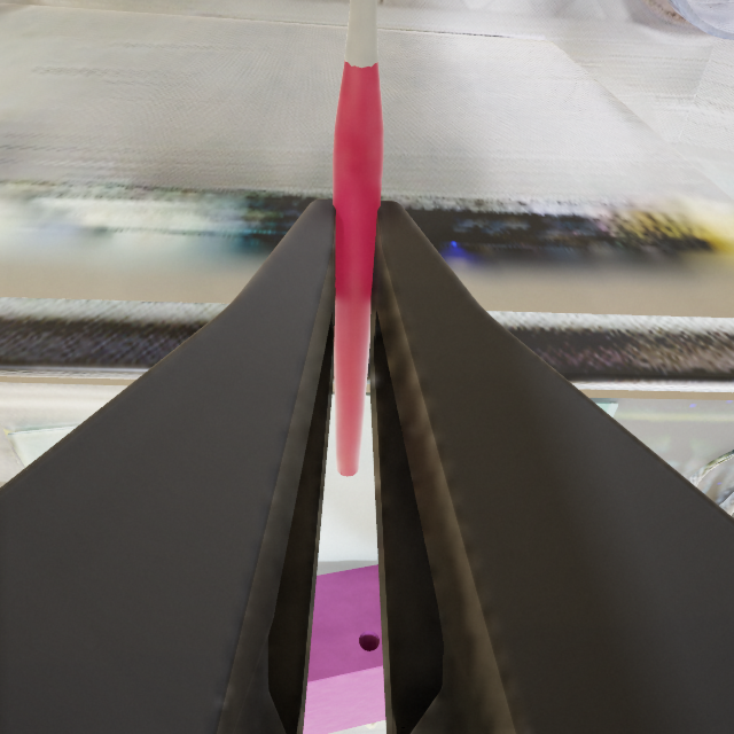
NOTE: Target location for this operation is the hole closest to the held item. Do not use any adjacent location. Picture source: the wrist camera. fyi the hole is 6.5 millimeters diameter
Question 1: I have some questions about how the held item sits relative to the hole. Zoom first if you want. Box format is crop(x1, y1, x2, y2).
crop(170, 334, 570, 734)
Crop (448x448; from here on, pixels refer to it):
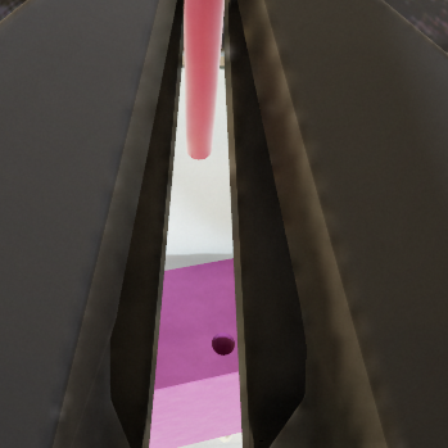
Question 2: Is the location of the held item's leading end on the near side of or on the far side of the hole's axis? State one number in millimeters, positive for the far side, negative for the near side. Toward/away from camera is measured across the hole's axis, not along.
1
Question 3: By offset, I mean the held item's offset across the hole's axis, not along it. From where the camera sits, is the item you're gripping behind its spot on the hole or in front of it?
Behind
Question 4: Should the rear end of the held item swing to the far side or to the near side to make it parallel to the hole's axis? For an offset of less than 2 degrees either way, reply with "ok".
Far side
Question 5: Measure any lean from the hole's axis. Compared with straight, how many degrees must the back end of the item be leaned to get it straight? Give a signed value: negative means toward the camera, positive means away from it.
+17°
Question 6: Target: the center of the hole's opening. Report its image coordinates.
(223, 343)
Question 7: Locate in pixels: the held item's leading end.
(199, 149)
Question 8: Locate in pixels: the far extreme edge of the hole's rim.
(224, 332)
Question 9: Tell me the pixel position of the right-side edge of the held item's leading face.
(212, 150)
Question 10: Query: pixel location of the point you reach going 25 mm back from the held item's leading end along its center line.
(201, 89)
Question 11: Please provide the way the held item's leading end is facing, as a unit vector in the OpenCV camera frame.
[-0.04, 0.56, 0.83]
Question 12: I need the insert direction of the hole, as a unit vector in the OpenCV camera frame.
[-0.06, 0.77, 0.63]
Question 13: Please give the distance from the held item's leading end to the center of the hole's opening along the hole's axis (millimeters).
76
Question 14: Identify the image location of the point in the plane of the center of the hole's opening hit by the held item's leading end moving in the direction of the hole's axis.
(187, 335)
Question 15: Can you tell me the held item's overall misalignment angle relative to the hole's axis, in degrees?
17
